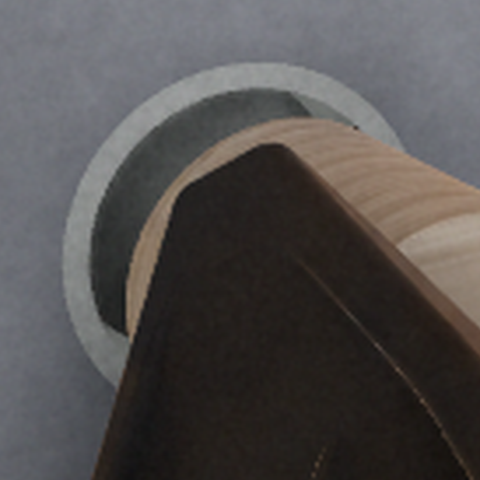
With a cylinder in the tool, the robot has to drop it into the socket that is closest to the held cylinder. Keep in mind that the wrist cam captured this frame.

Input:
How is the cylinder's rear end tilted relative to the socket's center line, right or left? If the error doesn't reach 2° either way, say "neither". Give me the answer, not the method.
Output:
Right
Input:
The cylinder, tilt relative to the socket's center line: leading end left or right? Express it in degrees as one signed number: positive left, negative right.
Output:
8
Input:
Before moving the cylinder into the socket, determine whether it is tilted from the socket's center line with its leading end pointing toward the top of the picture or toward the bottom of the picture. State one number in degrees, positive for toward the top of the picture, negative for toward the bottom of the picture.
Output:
5
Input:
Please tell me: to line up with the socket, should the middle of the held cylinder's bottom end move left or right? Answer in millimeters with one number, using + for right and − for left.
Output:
0
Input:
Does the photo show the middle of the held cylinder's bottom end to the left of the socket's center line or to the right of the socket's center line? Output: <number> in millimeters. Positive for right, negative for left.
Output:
0
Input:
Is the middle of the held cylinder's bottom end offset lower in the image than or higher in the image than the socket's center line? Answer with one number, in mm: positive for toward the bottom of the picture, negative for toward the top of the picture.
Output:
0
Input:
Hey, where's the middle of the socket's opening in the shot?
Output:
[252, 249]
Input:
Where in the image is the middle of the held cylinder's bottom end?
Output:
[280, 276]
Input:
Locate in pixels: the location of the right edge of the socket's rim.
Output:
[401, 231]
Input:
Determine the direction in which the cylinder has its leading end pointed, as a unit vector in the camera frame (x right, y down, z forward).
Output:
[-0.53, -0.26, 0.81]
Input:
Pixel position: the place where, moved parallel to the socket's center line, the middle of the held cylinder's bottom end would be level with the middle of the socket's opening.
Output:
[248, 251]
